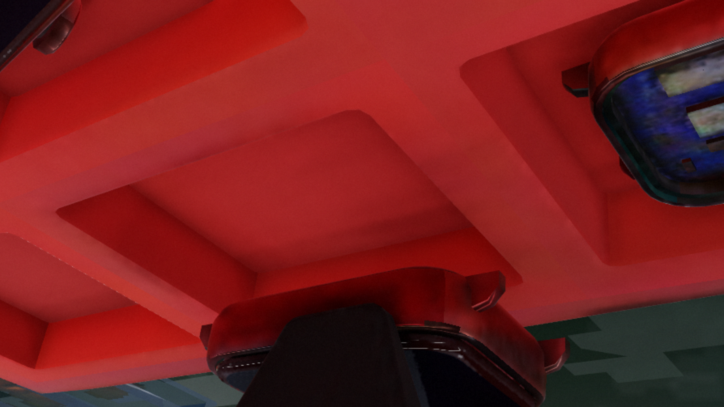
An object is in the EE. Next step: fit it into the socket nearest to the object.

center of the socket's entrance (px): (288, 249)
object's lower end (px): (378, 315)
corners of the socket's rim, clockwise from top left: (47, 212), (361, 106), (530, 285), (246, 333)
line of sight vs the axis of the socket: 62.1 deg
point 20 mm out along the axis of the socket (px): (271, 354)
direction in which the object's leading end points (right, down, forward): [0.12, -0.86, 0.49]
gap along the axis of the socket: 16.1 mm
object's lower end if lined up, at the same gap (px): (275, 333)
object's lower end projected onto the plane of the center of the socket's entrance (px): (387, 225)
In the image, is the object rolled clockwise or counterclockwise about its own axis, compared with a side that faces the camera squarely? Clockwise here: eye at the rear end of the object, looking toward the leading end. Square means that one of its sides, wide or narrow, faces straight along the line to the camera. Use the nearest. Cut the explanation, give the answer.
counterclockwise
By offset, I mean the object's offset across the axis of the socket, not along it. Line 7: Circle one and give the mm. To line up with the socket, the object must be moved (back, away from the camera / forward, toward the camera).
Back, away from the camera, 12.8 mm
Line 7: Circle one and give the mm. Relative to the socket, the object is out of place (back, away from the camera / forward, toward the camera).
Forward, toward the camera, 12.8 mm
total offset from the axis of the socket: 20.5 mm
